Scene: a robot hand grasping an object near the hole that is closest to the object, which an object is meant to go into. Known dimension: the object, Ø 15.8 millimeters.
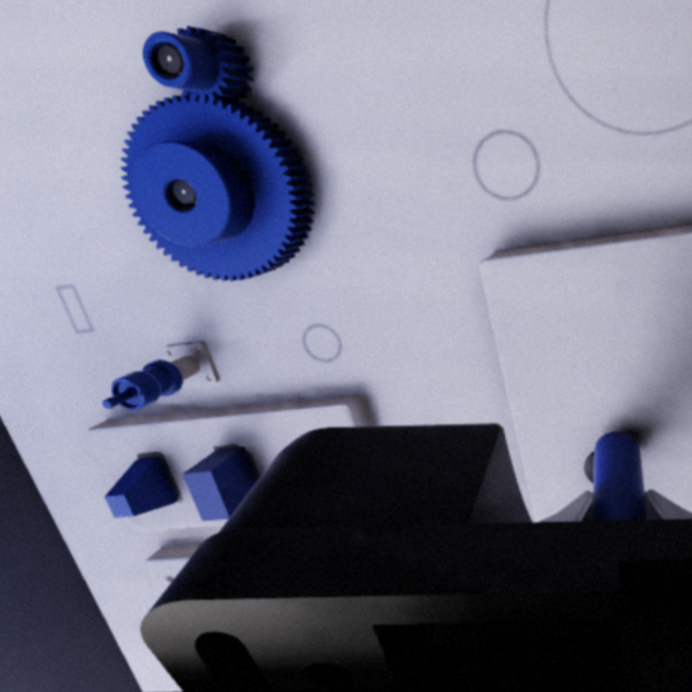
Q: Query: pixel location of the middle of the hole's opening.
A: (607, 468)

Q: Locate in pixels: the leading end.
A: (617, 449)

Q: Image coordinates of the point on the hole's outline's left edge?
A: (584, 465)

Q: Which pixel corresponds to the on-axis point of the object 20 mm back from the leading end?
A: (618, 490)

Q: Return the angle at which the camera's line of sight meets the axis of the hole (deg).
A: 36.1

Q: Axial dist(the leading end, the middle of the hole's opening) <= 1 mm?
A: no

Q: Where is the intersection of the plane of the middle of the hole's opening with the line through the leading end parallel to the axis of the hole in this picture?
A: (617, 443)

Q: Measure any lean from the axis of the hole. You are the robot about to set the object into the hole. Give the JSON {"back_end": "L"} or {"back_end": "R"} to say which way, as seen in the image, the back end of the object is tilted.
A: {"back_end": "R"}

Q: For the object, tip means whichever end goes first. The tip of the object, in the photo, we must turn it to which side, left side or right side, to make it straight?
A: right

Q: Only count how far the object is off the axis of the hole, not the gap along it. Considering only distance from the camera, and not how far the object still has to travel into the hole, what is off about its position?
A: It is too close to the camera

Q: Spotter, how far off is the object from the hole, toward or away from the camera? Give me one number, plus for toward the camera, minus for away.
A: +11.1 mm

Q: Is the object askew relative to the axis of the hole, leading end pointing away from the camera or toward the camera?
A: toward

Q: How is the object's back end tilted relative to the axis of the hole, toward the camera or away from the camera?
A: away
